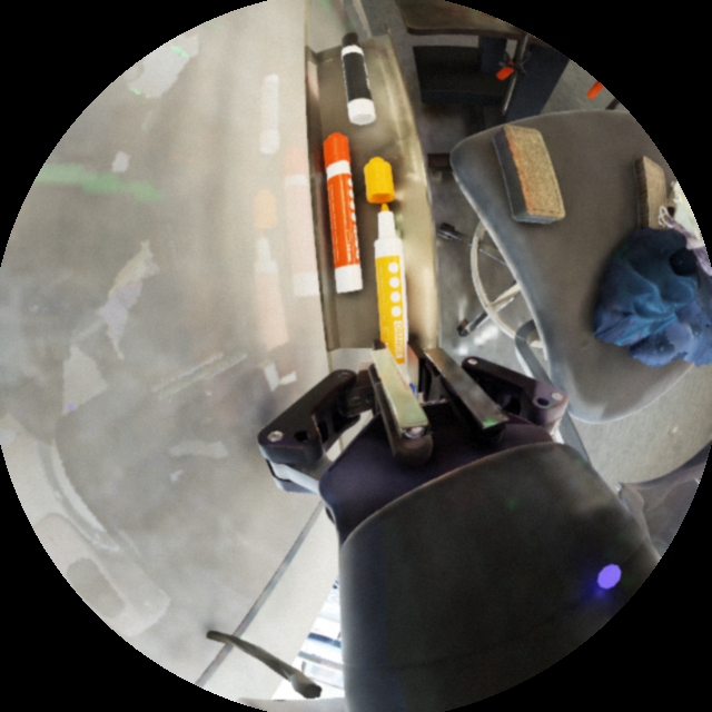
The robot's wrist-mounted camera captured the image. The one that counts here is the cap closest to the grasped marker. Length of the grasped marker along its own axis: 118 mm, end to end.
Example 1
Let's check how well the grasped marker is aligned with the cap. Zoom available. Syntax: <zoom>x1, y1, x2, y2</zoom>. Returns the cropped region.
<zoom>310, 150, 430, 270</zoom>
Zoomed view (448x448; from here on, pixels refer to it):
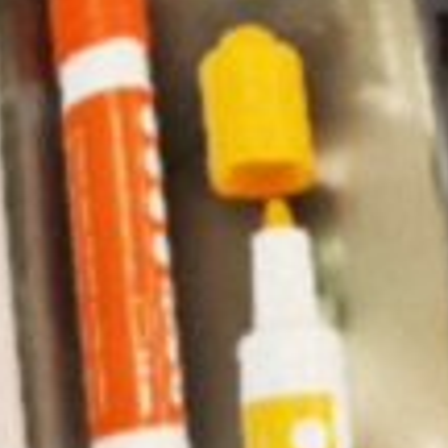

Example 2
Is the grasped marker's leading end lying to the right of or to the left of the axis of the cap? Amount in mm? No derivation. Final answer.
Right, 1.7 mm

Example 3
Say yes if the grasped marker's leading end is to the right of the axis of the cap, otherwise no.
Yes
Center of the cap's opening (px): (263, 180)
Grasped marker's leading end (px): (276, 201)
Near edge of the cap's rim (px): (261, 163)
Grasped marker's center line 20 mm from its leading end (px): (289, 310)
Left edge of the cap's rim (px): (222, 184)
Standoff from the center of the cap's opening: 5.8 mm
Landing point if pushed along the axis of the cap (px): (272, 172)
